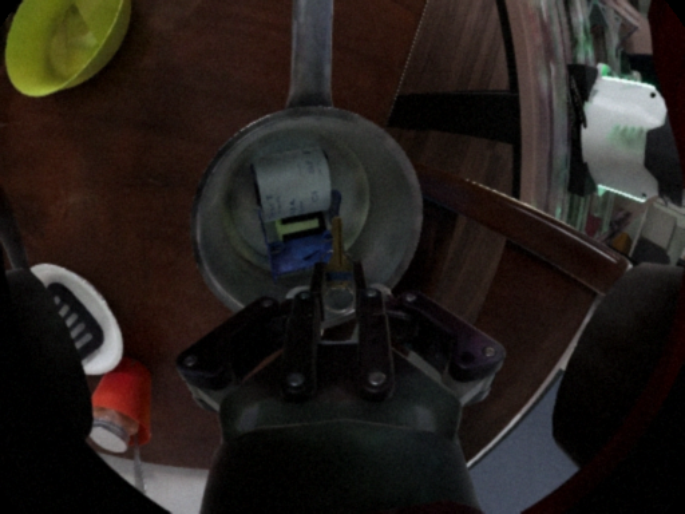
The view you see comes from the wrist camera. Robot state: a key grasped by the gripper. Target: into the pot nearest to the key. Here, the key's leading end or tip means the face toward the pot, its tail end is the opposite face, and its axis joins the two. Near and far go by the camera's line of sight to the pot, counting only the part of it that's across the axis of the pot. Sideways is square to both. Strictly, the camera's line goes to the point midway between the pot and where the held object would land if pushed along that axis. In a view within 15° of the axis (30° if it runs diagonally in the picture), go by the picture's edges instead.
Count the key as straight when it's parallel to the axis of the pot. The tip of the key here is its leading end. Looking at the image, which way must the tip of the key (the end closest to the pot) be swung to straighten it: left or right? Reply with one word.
left
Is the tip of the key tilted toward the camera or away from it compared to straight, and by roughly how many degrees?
Away from the camera, 9°
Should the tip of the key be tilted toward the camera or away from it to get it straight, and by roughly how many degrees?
Toward the camera, 9°
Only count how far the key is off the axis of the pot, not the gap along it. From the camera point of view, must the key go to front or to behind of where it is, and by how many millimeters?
To front, 35.0 mm
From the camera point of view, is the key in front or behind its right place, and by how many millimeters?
Behind, 35.0 mm
